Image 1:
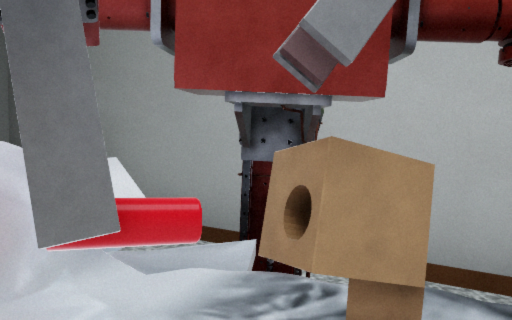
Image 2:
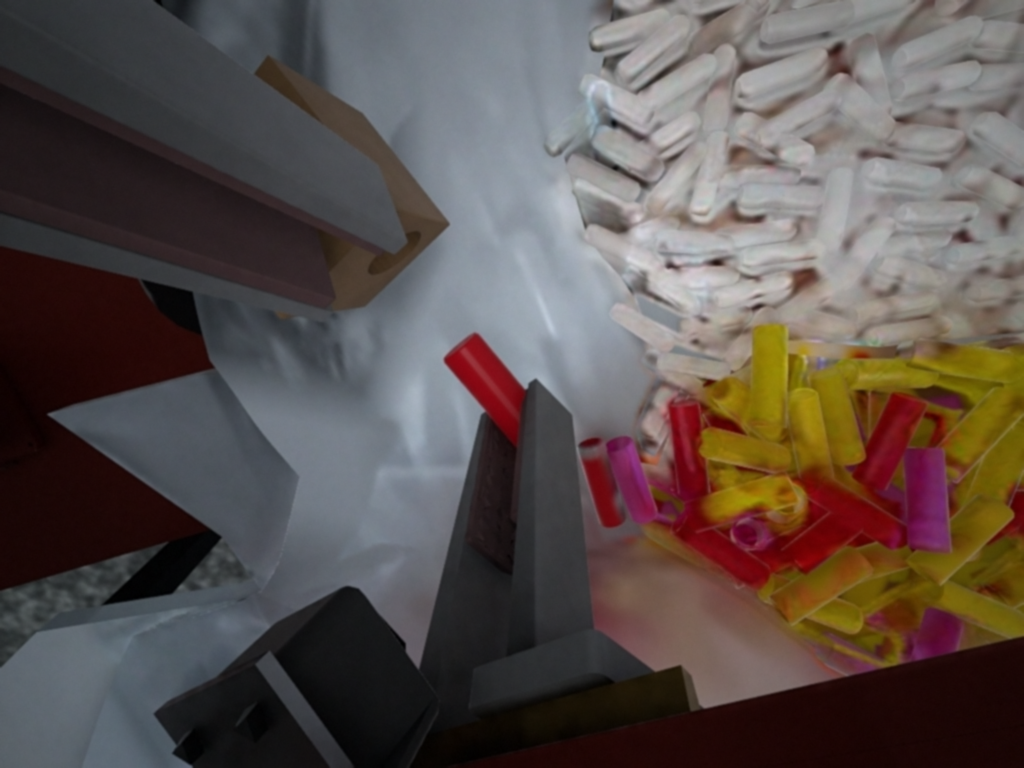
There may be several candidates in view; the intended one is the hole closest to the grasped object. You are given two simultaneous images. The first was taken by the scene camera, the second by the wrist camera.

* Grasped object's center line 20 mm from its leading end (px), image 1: (134, 221)
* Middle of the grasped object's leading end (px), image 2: (459, 345)
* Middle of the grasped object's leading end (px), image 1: (197, 220)
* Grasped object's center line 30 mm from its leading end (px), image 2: (515, 412)
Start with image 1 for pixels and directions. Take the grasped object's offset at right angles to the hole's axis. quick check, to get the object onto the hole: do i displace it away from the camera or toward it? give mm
toward the camera, 5.1 mm
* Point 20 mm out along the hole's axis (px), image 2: (436, 305)
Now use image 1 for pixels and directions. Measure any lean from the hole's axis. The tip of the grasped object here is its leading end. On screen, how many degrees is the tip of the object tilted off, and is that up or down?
11°, up
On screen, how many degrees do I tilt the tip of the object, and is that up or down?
11°, down
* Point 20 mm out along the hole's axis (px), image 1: (244, 202)
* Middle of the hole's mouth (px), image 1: (296, 212)
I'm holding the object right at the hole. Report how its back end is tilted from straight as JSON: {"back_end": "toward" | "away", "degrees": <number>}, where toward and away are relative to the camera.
{"back_end": "away", "degrees": 2}
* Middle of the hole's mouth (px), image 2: (394, 253)
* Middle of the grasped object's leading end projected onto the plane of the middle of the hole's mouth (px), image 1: (286, 234)
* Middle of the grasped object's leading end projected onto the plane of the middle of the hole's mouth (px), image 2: (395, 265)
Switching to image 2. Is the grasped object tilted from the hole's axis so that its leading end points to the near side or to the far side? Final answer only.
Near side
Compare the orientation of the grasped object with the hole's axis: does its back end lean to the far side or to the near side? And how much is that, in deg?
Far side, 11°
